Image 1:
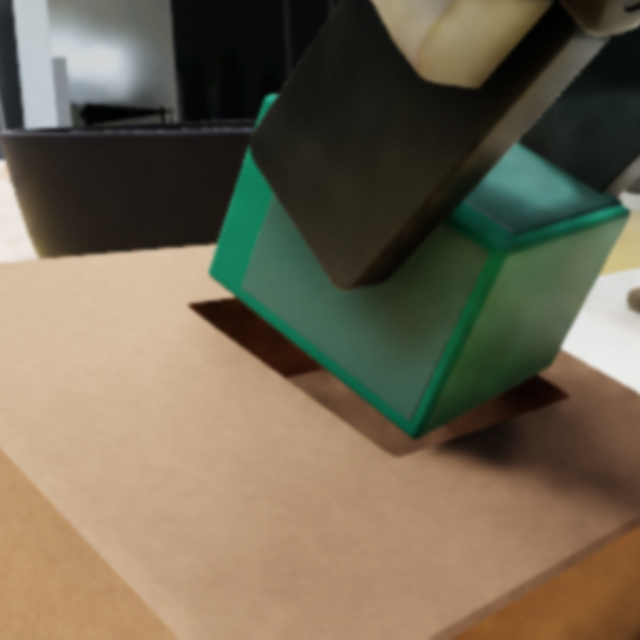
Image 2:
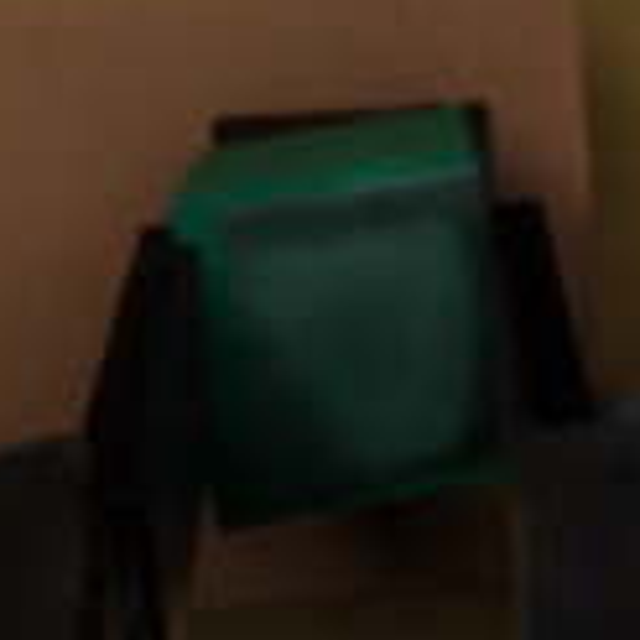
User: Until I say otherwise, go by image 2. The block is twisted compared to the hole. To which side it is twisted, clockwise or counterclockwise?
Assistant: Counterclockwise
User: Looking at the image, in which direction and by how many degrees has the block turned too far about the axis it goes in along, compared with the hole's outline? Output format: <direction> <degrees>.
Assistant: counterclockwise 7
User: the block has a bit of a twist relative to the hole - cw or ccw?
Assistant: ccw
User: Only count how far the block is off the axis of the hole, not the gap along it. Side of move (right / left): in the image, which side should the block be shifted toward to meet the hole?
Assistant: Right
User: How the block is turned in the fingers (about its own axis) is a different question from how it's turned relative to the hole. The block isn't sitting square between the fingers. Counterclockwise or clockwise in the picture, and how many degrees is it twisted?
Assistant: Counterclockwise, 5°
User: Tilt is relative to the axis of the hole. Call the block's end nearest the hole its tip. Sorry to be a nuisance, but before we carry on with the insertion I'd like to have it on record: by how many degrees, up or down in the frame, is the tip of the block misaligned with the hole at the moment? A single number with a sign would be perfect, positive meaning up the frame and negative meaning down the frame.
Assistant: +9°
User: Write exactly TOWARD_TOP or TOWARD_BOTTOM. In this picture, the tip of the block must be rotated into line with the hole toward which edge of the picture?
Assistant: TOWARD_BOTTOM
